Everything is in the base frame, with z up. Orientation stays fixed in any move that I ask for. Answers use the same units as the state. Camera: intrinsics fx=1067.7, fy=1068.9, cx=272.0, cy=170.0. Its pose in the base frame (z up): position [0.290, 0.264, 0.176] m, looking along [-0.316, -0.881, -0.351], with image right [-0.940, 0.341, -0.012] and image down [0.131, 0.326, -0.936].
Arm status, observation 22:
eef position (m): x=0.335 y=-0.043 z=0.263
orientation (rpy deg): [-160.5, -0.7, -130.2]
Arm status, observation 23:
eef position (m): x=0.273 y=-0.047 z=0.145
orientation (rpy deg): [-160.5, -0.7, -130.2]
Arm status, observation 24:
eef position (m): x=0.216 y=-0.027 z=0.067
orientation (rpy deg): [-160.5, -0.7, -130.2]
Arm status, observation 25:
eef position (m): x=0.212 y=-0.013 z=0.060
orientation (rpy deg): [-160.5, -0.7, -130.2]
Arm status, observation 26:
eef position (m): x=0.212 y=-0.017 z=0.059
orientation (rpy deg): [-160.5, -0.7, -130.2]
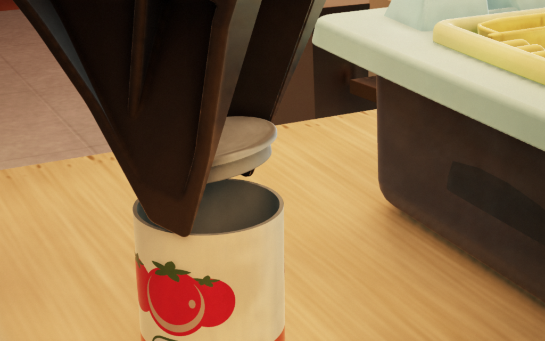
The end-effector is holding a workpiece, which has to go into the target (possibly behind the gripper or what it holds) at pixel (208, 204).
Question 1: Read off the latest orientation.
[-160.5, -0.7, -130.2]
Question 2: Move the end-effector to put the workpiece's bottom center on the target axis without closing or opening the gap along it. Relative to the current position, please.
x=-0.001 y=0.002 z=0.000
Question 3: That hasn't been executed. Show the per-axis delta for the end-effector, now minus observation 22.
x=-0.123 y=0.026 z=-0.204
